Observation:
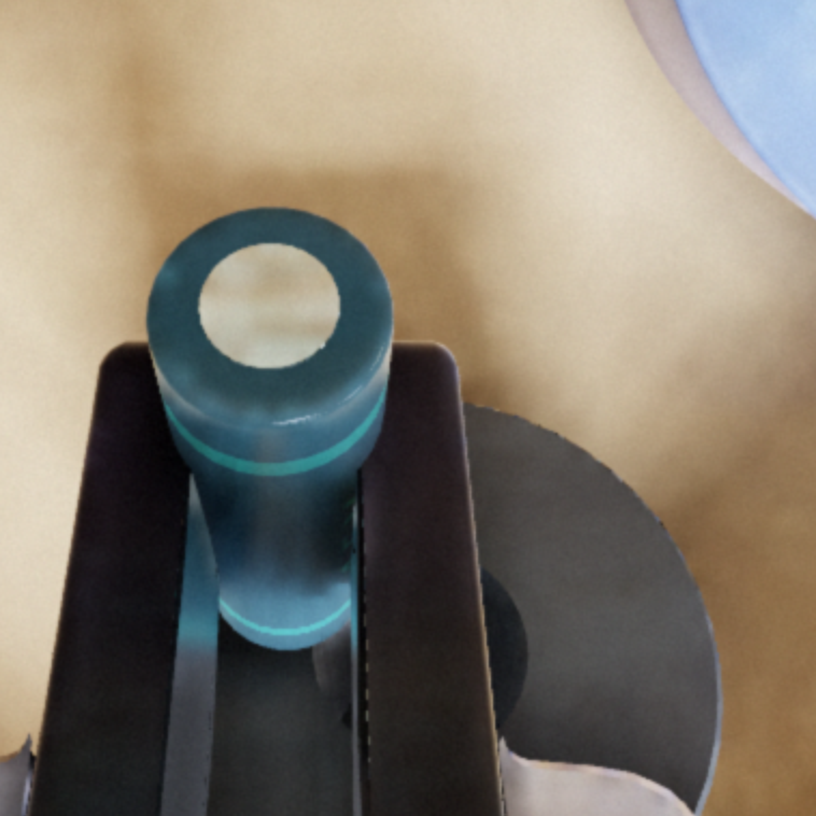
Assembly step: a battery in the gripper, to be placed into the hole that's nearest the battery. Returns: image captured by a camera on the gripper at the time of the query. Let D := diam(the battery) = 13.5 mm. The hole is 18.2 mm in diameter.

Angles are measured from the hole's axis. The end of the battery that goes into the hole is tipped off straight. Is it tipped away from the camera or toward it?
away
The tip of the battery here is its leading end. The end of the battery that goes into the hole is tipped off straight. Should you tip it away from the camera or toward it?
toward
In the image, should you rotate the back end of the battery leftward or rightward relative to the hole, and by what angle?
Leftward, 2.9°
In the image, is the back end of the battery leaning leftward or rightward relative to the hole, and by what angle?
Rightward, 2.9°
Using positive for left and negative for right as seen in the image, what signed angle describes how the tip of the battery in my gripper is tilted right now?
2.9°
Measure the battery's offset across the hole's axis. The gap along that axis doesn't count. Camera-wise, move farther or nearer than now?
Nearer
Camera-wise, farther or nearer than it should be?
Farther
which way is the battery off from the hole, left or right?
left
